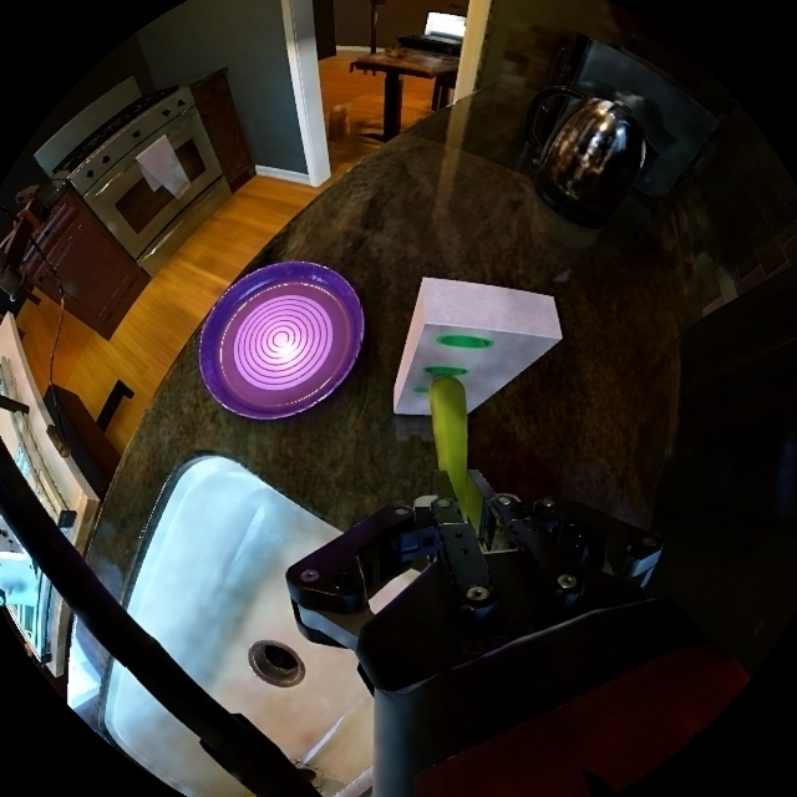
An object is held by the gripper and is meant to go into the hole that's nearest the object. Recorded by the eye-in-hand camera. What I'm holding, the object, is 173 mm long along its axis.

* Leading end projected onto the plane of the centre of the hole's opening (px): (446, 374)
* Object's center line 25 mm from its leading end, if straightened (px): (447, 415)
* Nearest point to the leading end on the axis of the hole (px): (446, 372)

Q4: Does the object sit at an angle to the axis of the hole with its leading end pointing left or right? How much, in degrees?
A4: Left, 2.8°

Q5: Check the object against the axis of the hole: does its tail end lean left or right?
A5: Right

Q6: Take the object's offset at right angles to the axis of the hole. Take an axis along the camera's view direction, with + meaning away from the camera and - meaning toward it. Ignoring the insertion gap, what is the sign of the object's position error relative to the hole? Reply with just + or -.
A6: +
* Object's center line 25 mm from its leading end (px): (449, 413)
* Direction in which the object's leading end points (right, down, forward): [-0.01, -0.92, 0.39]
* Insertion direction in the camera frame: [0.02, -0.96, 0.28]
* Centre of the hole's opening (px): (446, 370)

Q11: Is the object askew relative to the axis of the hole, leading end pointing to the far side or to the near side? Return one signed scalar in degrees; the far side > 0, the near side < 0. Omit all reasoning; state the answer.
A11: 6.1

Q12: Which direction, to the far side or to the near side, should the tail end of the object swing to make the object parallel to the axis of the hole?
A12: Far side
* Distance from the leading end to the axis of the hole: 6.7 mm
